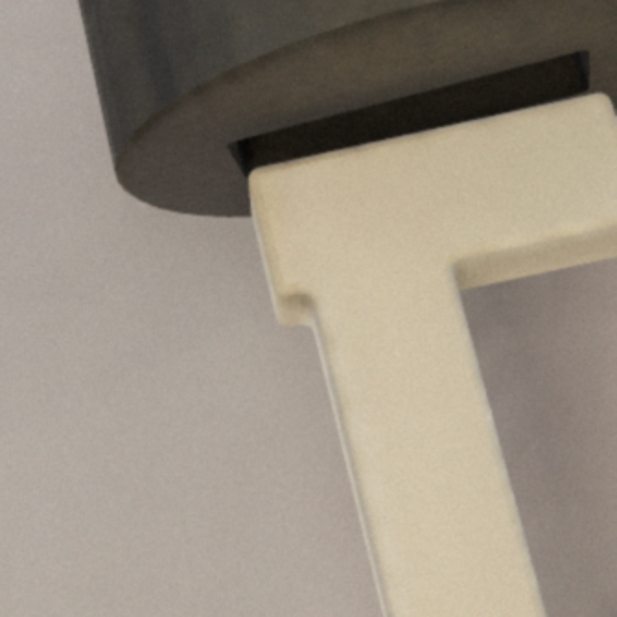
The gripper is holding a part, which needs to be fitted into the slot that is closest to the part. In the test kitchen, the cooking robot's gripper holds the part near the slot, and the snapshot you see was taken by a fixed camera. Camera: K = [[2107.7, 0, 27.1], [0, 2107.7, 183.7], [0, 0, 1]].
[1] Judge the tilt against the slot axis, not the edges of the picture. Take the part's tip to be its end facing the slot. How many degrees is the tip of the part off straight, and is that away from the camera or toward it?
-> 2°, away from the camera

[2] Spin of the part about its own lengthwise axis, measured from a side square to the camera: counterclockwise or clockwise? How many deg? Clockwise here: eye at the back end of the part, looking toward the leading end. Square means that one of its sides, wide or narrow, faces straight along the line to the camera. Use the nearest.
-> Clockwise, 7 deg

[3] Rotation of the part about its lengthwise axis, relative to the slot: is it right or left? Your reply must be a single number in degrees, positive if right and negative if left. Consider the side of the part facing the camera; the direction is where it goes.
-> 7

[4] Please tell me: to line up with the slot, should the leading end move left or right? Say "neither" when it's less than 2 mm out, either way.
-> neither

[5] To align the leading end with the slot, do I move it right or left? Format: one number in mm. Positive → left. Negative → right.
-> 0.5

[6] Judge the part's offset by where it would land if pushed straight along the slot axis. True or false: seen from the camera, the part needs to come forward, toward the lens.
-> False

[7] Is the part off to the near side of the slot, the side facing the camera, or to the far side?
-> near

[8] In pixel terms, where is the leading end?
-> (423, 149)

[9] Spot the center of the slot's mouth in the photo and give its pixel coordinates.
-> (409, 116)

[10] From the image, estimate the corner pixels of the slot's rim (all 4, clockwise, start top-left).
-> (225, 143), (589, 48), (589, 90), (246, 179)

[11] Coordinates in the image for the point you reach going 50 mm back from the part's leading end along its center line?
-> (534, 565)

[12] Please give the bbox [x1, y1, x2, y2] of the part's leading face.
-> [245, 86, 609, 208]

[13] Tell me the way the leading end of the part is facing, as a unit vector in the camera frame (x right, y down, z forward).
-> [-0.18, -0.93, 0.33]

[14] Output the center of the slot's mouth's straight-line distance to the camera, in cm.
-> 25.8 cm

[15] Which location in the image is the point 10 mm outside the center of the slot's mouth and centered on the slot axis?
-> (430, 194)

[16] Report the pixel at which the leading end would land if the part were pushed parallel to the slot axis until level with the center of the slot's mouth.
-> (413, 110)

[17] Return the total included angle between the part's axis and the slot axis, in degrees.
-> 2 deg
